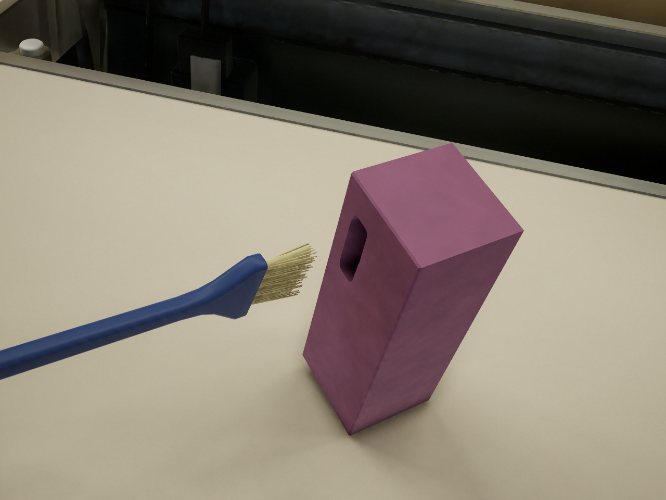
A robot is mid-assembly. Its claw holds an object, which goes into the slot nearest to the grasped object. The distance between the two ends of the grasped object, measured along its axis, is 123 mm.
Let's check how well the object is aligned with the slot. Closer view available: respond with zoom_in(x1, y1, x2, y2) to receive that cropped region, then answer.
zoom_in(0, 70, 410, 480)
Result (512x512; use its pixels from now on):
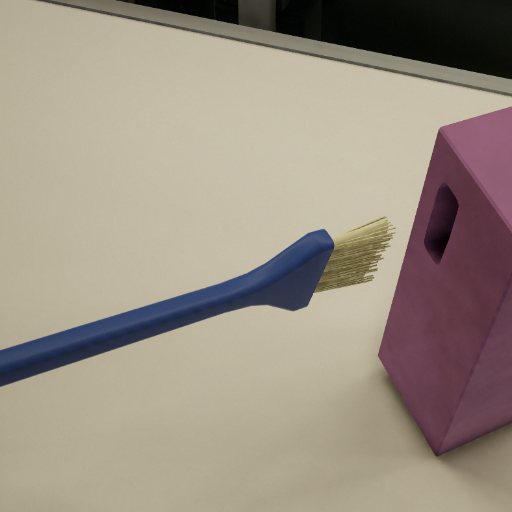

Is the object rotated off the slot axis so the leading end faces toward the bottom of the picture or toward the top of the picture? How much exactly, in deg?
down, 1°
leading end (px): [379, 248]
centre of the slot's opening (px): [440, 224]

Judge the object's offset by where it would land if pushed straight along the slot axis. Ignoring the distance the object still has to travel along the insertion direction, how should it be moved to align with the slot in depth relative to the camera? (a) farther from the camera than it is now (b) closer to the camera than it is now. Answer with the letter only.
b
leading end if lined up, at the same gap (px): [383, 244]
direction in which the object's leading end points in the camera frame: [0.75, -0.23, 0.62]

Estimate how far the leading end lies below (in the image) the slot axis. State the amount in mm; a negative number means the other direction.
1
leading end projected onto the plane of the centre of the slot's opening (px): [436, 229]
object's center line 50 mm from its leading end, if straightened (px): [150, 326]

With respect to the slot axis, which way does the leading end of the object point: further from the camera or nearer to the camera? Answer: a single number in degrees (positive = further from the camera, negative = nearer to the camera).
14

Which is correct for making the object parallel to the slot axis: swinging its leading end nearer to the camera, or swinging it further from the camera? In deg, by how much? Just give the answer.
nearer, 14°
